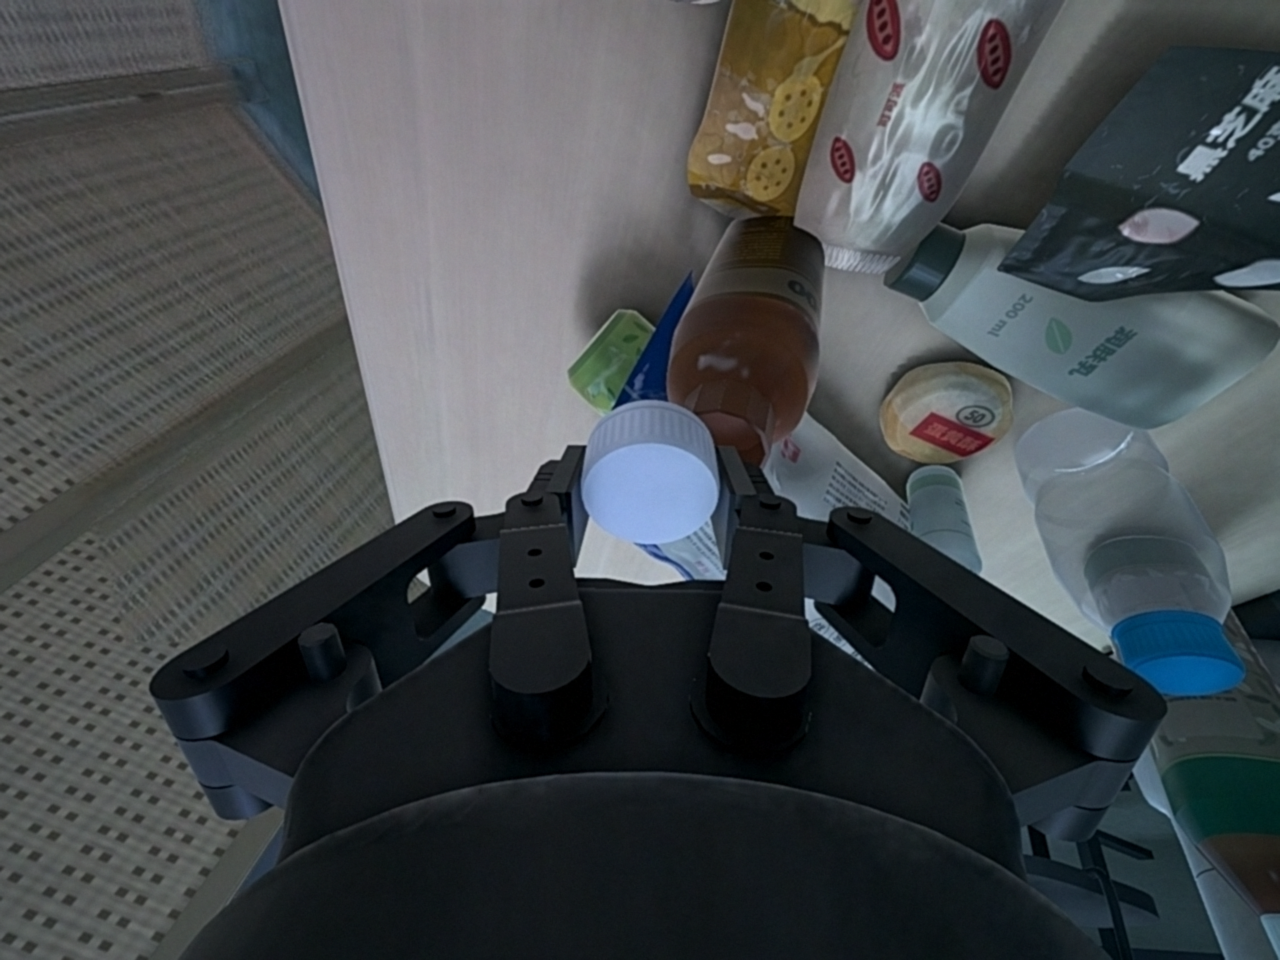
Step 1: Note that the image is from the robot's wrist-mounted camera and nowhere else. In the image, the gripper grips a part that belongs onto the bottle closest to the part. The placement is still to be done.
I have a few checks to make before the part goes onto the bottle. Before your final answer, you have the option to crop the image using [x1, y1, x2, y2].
[440, 150, 840, 550]
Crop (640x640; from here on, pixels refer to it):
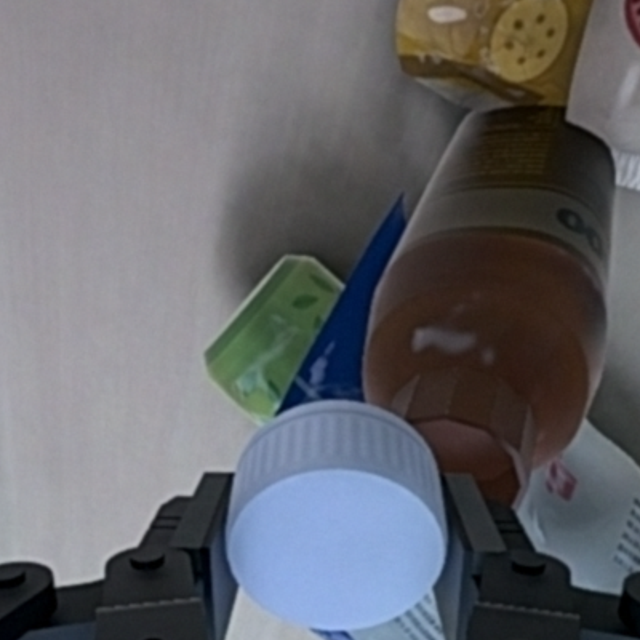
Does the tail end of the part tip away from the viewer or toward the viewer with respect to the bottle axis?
toward
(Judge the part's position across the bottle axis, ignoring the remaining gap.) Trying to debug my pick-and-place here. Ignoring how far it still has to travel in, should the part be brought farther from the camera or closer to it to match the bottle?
Farther
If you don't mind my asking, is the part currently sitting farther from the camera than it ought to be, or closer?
closer
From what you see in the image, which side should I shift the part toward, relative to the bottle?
The right
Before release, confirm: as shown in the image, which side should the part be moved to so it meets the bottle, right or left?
Right
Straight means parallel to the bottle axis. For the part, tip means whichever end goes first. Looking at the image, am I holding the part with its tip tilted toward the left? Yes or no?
Yes
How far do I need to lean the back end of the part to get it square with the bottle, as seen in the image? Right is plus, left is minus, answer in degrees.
-14°
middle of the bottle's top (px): [446, 479]
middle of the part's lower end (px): [336, 484]
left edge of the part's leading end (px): [236, 465]
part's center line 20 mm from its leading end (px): [335, 553]
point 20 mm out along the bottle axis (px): [428, 546]
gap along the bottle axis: 16.9 mm
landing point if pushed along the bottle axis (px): [358, 431]
